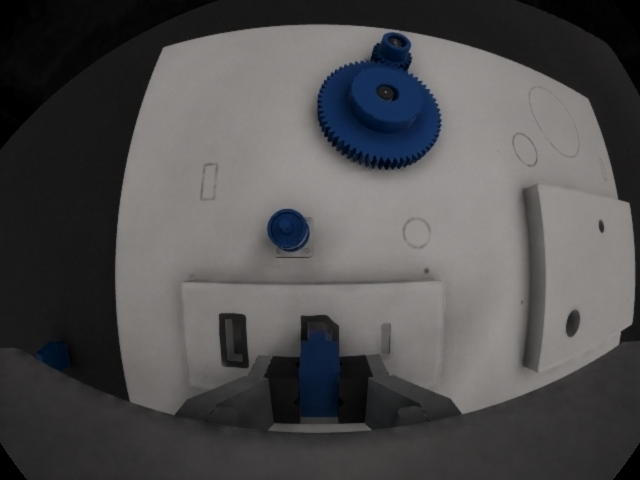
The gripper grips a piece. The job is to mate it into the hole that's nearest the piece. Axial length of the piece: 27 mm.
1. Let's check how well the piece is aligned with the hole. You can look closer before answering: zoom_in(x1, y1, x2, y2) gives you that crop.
zoom_in(260, 290, 390, 420)
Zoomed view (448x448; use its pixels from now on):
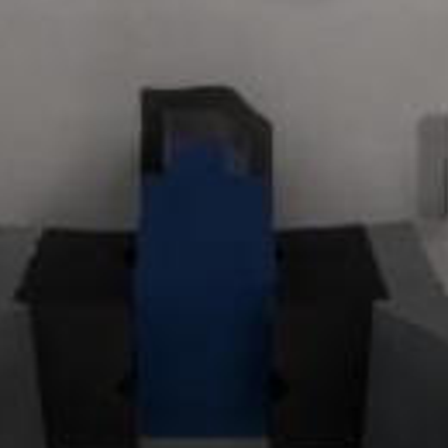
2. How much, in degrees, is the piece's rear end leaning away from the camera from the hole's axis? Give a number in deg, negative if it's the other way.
19
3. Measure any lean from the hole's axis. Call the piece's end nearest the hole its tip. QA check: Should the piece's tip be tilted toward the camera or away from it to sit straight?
The tip should be tilted 19° away from the camera.
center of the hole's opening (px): (206, 184)
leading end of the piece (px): (204, 198)
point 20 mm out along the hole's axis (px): (207, 240)
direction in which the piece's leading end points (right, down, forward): [0.00, -0.22, 0.98]
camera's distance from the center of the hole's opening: 11.0 cm
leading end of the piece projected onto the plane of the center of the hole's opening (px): (204, 184)
